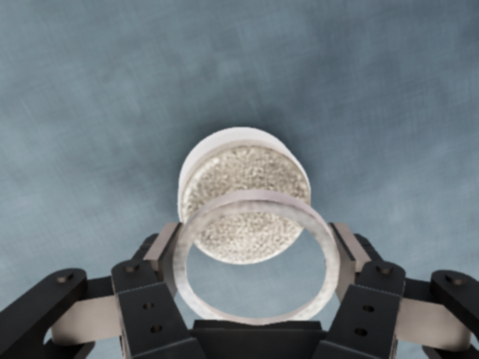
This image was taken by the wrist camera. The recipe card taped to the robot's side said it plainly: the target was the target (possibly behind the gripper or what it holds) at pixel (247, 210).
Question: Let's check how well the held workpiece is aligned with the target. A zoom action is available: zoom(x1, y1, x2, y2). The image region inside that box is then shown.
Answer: zoom(140, 69, 430, 359)
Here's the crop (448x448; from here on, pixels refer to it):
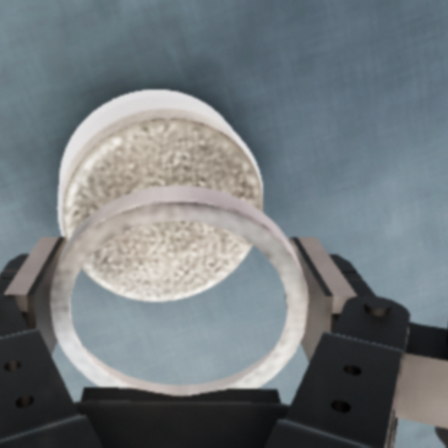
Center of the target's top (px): [165, 218]
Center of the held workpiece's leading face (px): [177, 295]
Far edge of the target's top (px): [190, 299]
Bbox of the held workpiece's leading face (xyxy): [55, 185, 301, 387]
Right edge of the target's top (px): [263, 188]
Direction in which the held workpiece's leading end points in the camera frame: [0.03, -0.41, 0.91]
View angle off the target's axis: 28°
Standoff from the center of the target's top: 18 mm
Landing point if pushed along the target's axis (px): [166, 258]
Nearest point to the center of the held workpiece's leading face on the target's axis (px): [176, 252]
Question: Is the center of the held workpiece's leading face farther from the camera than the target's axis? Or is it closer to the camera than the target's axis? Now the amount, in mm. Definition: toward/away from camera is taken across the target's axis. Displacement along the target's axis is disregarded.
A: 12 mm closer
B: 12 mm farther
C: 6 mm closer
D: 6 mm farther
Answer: B
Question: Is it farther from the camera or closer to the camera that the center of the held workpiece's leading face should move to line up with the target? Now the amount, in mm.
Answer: 12 mm closer
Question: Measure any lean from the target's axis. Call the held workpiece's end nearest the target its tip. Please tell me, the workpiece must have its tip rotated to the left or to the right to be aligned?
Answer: To the left.
